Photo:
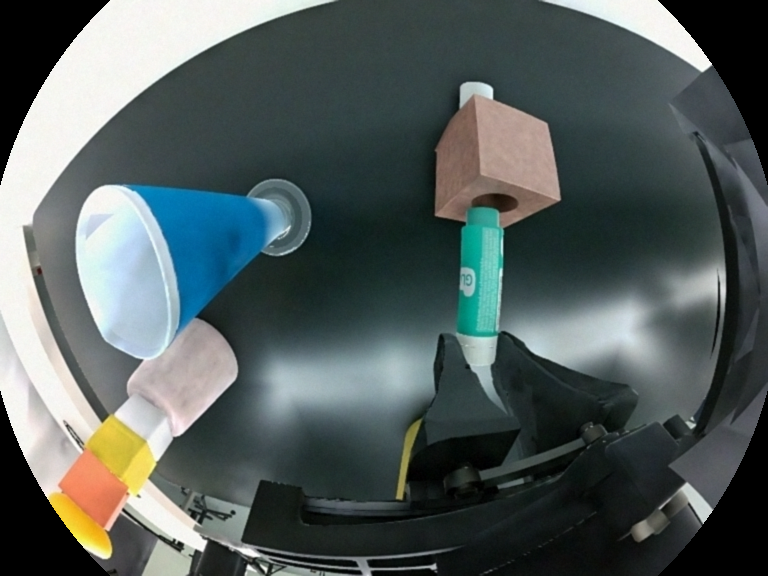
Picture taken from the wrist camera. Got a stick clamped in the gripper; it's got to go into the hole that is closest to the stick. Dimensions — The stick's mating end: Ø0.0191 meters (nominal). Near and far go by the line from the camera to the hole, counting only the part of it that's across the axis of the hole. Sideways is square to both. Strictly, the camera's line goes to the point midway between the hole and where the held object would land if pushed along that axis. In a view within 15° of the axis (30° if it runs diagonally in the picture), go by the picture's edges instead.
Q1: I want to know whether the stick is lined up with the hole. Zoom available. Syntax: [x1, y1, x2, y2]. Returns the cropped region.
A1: [380, 190, 590, 400]
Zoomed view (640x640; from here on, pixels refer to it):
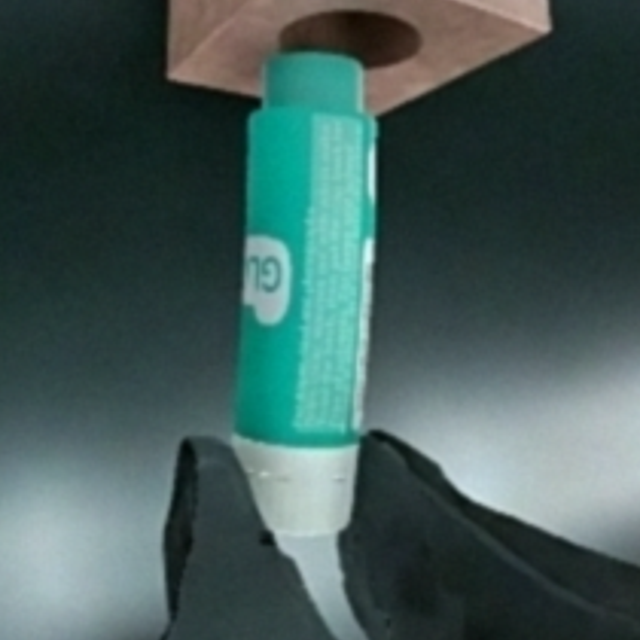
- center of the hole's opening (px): (350, 42)
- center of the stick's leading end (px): (312, 65)
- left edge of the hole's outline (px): (277, 41)
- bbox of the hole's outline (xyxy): [278, 9, 423, 70]
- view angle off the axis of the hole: 66°
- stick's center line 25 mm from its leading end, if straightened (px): (310, 227)
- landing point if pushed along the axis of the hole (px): (312, 55)
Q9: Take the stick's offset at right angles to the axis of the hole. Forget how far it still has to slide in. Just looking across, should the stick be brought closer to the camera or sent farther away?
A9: closer
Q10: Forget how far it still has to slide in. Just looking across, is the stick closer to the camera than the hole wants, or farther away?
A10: farther away
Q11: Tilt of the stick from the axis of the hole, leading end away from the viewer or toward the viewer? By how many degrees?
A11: 8° toward
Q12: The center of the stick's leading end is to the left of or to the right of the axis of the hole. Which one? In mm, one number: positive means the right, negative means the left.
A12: -5.8
